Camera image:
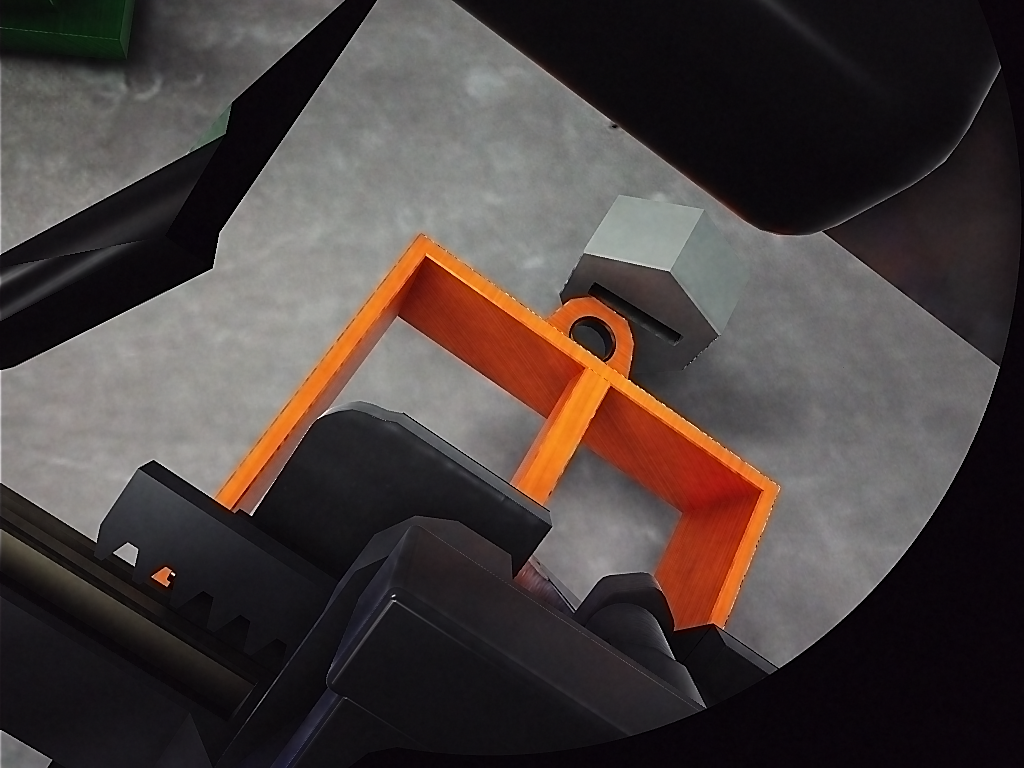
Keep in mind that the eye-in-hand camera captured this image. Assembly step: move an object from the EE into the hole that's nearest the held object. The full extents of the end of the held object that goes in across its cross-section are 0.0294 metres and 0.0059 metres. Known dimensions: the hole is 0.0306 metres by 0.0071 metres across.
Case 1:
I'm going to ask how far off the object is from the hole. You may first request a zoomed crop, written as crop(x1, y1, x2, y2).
crop(400, 250, 760, 610)
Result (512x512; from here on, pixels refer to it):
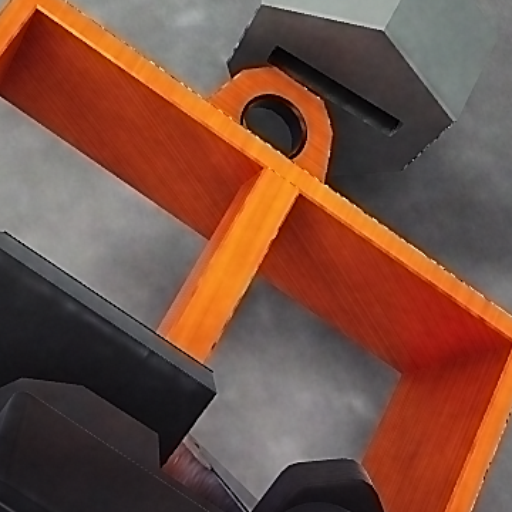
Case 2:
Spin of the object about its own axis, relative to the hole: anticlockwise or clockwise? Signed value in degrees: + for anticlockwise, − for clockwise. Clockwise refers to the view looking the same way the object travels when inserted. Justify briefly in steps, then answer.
Across its leading end, its midline runs from (263, 66) to (324, 109)
Matched to the hole, that would run from (262, 69) to (325, 108)
So it's rolled about 7° clockwise
Final answer: -7
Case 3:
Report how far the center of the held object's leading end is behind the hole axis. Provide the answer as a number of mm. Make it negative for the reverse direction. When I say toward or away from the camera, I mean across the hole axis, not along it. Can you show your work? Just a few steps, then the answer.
Leading end at (294, 88), hole at (334, 91)
Gap along the axis ≈ 7.1 mm
Pushed straight in, it lands at (308, 63)
Its miss has a component of 12.7 px toward the viewer
Scale that way ≈ 2.78 px/mm
Offset = 12.7 / 2.78 = 4.6 mm
Final answer: -4.6
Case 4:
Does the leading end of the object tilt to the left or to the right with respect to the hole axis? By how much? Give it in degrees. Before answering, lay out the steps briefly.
Leading end at (294, 88)
50 mm back along its center line: (175, 289)
If it were straight, that would be at (175, 289)
The difference has a component of 0.1 px to the right
At about 5.52 px/mm, that's 0.1 / 5.52 = 0.0 mm
Its tail end leans asin(0.0 / 50) = 0° that way
Final answer: 0°
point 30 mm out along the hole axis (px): (270, 204)
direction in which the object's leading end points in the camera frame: [0.48, -0.77, 0.42]
